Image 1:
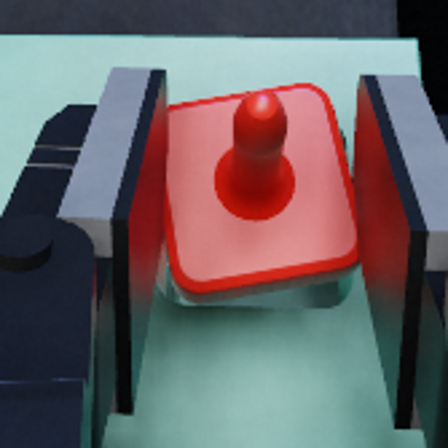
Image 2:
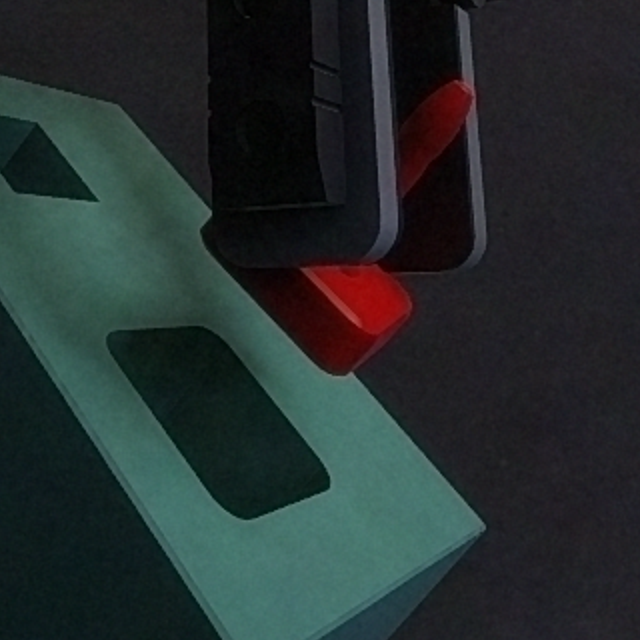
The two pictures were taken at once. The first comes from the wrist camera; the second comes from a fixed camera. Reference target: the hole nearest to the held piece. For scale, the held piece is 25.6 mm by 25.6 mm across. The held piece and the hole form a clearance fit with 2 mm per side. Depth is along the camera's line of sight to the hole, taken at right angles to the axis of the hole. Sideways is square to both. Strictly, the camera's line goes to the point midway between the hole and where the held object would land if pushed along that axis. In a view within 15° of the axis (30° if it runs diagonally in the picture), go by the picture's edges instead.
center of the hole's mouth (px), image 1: (253, 206)
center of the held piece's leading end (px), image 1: (252, 197)
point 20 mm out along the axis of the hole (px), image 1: (256, 172)
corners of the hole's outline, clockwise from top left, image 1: (162, 113), (345, 116), (355, 309), (154, 304)
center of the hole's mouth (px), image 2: (221, 410)
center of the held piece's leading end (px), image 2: (291, 292)
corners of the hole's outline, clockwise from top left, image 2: (94, 331), (212, 324), (341, 485), (232, 527)
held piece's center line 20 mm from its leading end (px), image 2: (385, 181)
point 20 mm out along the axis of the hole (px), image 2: (311, 300)
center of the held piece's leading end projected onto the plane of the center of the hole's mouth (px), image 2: (209, 392)
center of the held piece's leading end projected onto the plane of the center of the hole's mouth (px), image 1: (250, 226)
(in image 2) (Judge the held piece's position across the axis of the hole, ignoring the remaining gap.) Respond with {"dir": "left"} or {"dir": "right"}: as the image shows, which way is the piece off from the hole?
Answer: {"dir": "left"}
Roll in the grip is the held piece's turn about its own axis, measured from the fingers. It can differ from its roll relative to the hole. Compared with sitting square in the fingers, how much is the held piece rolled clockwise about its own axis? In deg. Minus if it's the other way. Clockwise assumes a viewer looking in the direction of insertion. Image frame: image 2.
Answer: -12
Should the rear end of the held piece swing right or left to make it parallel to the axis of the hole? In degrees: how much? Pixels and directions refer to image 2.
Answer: 1° left
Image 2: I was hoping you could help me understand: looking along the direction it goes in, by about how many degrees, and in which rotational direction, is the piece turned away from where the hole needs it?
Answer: 11° counterclockwise
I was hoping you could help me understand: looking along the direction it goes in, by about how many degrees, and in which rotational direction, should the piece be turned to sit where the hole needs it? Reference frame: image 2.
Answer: 11° clockwise
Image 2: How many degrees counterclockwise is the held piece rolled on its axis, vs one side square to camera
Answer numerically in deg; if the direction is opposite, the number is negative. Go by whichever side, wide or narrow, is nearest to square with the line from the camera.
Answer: -9
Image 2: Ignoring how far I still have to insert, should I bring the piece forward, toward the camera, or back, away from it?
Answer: I should bring it forward.
